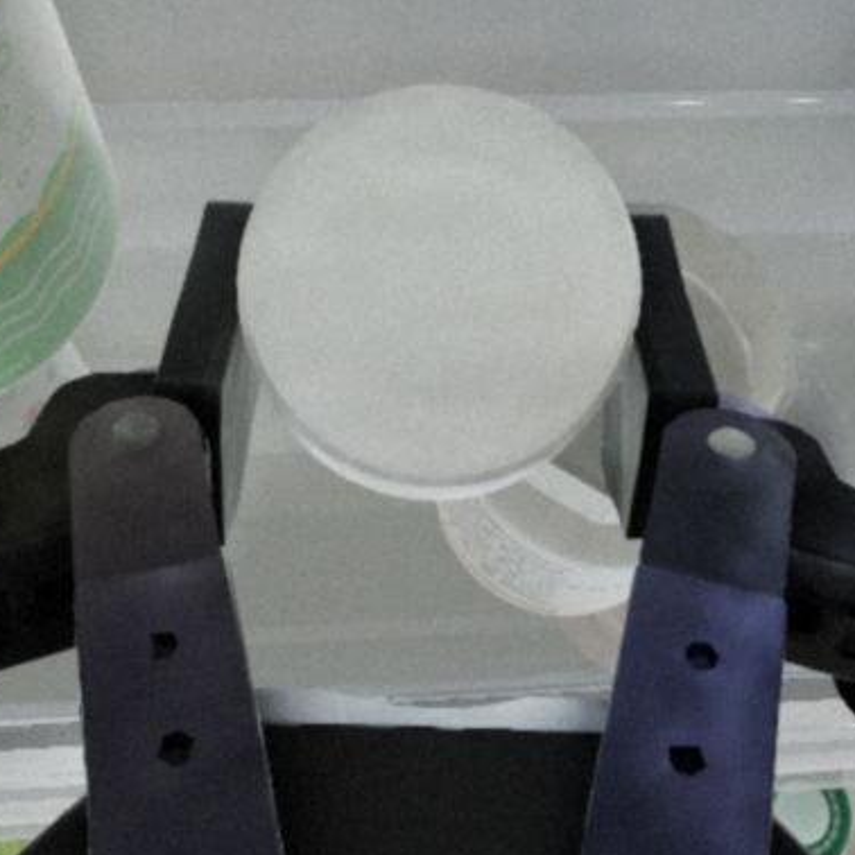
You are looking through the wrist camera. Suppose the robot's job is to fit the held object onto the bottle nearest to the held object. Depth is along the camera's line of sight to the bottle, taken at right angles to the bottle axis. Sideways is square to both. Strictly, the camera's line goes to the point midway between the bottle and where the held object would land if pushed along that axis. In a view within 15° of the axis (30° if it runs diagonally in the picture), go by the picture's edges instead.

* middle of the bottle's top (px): x=646, y=344

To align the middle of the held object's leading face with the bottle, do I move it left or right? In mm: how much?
right, 25.1 mm

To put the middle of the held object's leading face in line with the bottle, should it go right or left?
right
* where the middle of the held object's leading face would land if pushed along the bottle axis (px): x=434, y=318

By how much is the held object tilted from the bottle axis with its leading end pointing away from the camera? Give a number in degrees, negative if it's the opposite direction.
8
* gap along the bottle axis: 5.2 mm
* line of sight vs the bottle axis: 20 degrees
